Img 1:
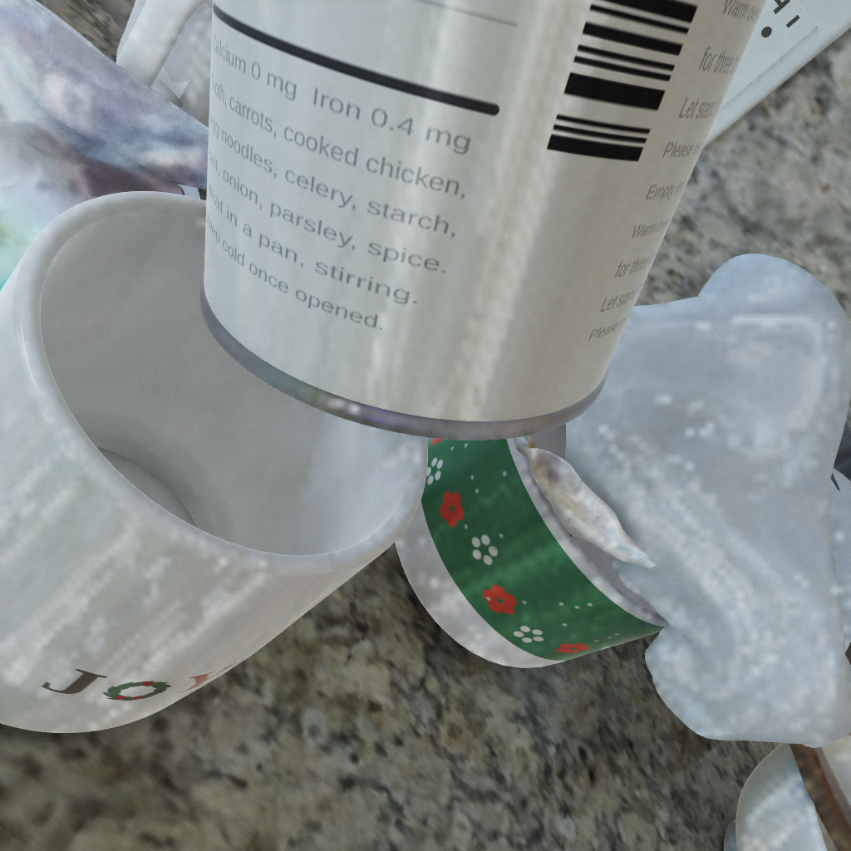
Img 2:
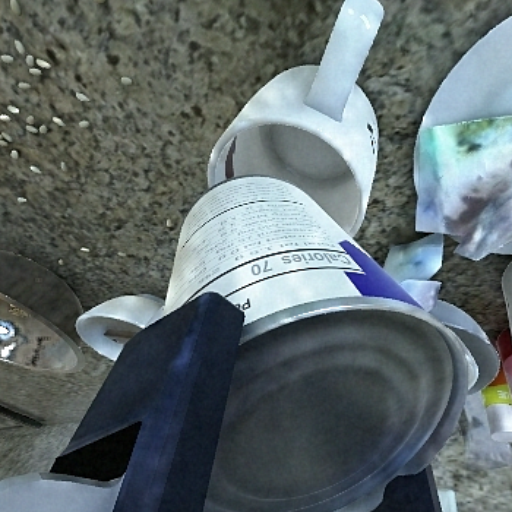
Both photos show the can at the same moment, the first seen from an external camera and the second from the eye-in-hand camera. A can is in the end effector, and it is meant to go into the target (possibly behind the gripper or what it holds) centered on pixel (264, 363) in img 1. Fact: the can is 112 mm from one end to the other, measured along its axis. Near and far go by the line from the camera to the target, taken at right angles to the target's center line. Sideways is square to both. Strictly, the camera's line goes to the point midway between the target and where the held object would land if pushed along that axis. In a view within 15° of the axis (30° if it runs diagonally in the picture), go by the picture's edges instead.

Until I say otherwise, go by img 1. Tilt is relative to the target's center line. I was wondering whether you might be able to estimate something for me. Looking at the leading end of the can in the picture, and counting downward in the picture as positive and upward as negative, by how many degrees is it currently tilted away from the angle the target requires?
+31°

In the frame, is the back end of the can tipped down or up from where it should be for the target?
up

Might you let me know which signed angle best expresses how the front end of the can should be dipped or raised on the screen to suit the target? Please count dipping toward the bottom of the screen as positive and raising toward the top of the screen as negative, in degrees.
-31°

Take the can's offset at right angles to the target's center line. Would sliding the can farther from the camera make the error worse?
Yes

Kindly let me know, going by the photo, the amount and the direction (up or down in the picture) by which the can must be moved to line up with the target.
Up, 13.2 mm

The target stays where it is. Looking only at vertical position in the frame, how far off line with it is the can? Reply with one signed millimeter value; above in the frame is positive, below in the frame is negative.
-13.2 mm
